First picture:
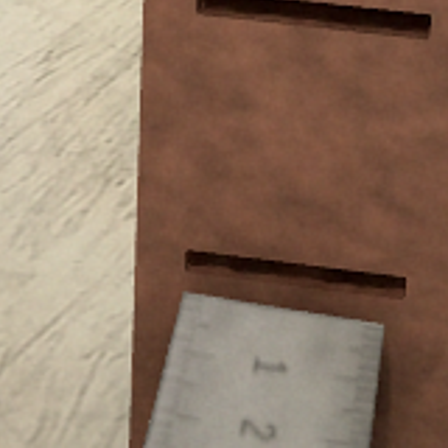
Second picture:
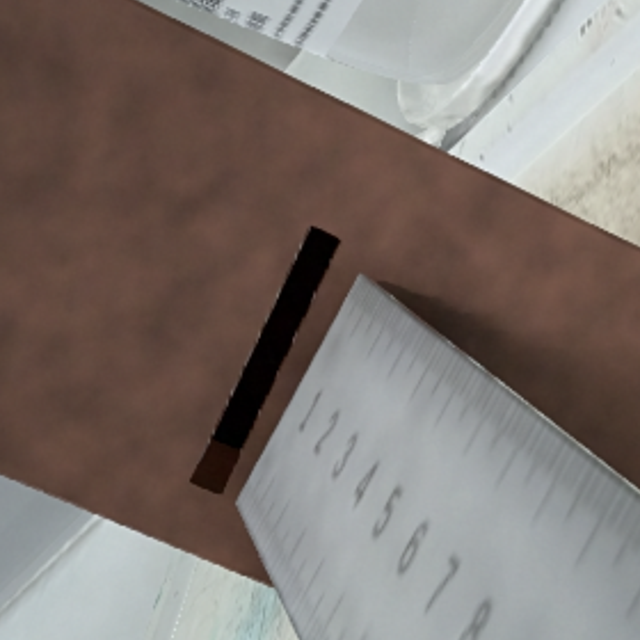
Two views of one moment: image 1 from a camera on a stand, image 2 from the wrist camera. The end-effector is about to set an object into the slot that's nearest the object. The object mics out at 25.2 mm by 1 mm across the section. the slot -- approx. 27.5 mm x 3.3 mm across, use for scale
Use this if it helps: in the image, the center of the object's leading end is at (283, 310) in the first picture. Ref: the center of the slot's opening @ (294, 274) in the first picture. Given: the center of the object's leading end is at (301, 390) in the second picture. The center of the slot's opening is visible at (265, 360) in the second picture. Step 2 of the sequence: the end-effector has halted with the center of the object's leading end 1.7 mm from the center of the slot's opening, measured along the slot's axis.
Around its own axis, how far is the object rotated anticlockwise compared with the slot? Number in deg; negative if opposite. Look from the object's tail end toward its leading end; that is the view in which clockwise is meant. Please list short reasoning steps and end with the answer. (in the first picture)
Across its leading end, its midline runs from (184, 294) to (383, 326)
Matched to the slot, that would run from (184, 298) to (383, 322)
So it's rolled about 3° clockwise
Answer: -3
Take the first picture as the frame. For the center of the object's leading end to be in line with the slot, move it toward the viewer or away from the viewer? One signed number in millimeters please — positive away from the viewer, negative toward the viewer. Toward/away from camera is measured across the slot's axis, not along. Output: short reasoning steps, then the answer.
Leading end at (283, 310), slot at (294, 274)
Gap along the axis ≈ 1.7 mm
Pushed straight in, it lands at (285, 302)
Its miss has a component of 29.5 px away from the viewer
Scale that way ≈ 6.87 px/mm
Offset = 29.5 / 6.87 = 4.3 mm
Answer: -4.3
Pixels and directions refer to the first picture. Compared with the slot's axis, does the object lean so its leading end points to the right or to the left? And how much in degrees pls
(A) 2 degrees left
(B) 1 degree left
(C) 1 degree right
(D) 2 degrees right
A
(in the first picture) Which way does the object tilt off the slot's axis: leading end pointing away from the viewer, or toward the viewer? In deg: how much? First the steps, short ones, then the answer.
Leading end at (283, 310)
10 mm back along its center line: (272, 369)
If it were straight, that would be at (271, 357)
The difference has a component of 12.0 px away from the viewer
At about 7.05 px/mm, that's 12.0 / 7.05 = 1.7 mm
Its tail end leans asin(1.7 / 10) = 10° that way, so its leading end points toward the viewer
Answer: 10 degrees toward
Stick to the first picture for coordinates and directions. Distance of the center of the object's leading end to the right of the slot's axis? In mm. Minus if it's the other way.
-0.3
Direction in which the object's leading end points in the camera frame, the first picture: [0.14, -0.51, 0.85]
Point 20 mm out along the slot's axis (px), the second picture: (253, 385)
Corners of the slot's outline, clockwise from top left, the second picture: (309, 224), (341, 239), (221, 496), (188, 482)
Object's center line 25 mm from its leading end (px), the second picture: (342, 443)
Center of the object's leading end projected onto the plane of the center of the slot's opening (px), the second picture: (302, 388)
